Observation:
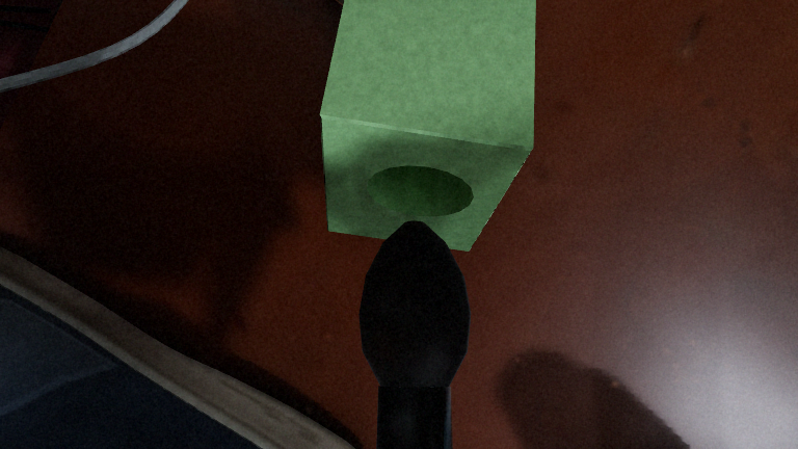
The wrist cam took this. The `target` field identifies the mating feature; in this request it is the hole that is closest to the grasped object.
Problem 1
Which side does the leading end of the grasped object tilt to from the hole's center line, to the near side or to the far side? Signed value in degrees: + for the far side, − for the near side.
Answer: -8

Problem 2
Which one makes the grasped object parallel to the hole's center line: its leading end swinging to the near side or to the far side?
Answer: Far side

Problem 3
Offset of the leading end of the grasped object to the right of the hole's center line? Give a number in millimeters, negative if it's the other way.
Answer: 0

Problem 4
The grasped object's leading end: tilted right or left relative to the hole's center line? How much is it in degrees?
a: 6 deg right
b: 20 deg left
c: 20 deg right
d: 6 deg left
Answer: d

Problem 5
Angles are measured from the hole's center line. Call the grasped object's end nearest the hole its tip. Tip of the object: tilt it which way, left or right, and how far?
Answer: 6° to the right
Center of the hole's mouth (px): (419, 193)
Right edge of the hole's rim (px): (473, 199)
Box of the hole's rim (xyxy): [367, 165, 473, 216]
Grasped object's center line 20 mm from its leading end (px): (414, 302)
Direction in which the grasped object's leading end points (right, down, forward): [0.01, -0.96, 0.28]
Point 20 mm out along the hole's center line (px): (411, 265)

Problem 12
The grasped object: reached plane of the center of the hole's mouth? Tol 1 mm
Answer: No
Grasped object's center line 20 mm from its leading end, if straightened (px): (405, 299)
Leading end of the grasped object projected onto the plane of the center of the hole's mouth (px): (417, 193)
